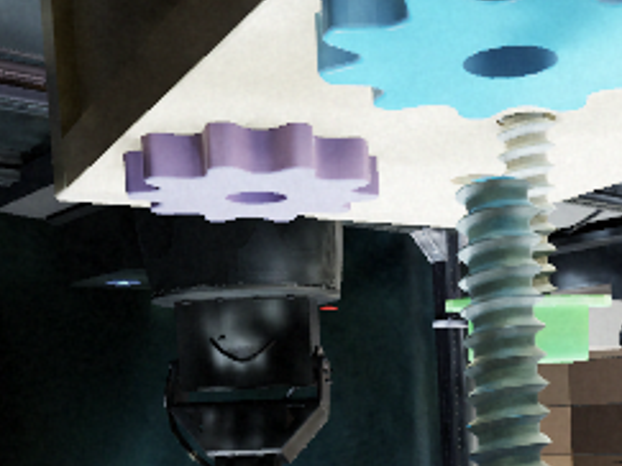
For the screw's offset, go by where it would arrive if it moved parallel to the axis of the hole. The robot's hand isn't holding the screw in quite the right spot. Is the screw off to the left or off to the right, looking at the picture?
It's off to the left.

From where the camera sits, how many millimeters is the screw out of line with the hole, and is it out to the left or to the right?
3.1 mm, to the left

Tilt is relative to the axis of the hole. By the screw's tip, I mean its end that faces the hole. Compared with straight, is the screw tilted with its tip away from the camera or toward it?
It's tilted with its tip away from the camera.

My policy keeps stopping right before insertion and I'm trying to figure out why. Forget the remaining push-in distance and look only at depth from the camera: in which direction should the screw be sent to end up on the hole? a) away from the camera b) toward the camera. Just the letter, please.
a
